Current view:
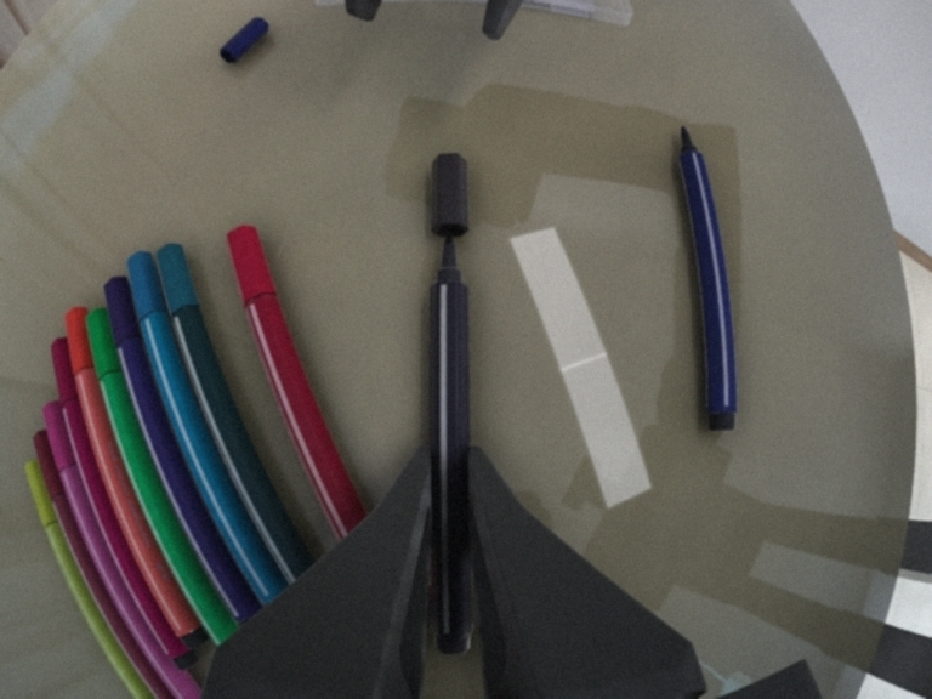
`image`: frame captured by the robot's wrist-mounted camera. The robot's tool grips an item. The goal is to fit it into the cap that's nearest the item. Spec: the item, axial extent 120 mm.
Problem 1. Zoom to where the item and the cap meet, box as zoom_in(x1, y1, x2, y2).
zoom_in(390, 200, 520, 330)
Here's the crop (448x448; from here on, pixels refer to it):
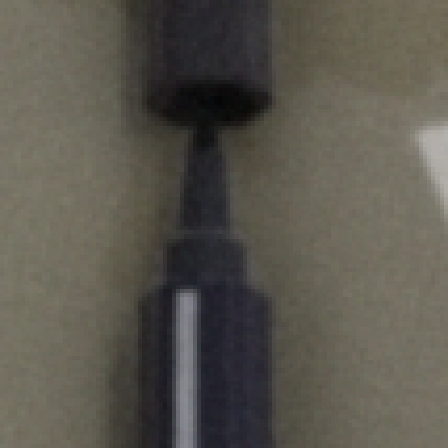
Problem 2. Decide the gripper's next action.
It's lined up and straight, so guide it straight in.
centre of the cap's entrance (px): [209, 104]
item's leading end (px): [205, 110]
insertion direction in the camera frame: [-0.02, -0.98, 0.20]
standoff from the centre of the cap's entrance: 0.9 mm
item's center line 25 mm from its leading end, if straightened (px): [209, 387]
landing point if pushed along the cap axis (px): [205, 100]
